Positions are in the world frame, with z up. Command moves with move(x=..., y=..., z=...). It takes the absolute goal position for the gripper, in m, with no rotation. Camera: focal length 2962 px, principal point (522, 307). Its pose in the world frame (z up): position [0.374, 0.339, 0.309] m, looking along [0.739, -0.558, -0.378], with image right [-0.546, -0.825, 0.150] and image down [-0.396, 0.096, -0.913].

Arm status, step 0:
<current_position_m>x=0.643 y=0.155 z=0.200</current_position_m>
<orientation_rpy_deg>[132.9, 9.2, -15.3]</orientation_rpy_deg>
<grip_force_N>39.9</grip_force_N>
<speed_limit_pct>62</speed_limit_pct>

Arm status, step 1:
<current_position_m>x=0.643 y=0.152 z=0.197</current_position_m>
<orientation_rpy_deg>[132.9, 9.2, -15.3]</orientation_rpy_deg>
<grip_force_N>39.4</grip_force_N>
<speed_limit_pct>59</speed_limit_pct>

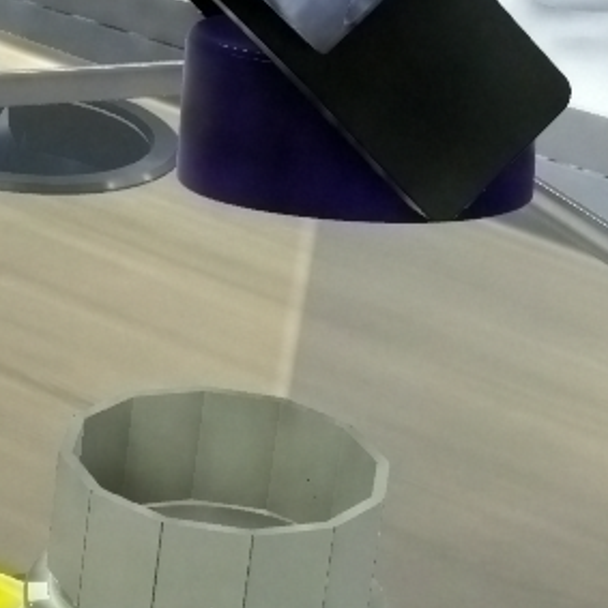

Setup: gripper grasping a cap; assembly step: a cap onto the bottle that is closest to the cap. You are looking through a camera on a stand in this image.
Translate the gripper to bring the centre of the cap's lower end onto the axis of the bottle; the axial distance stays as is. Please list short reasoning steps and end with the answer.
Now at x=0.643 y=0.152 z=0.197
Move by x=-0.020 y=0.024 z=0.000
x: 0.643 - 0.020 = 0.623
y: 0.152 + 0.024 = 0.176
z: 0.197 + 0.000 = 0.197
=> move(x=0.623, y=0.176, z=0.197)
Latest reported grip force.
39.4 N
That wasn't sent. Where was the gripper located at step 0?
x=0.643 y=0.155 z=0.200
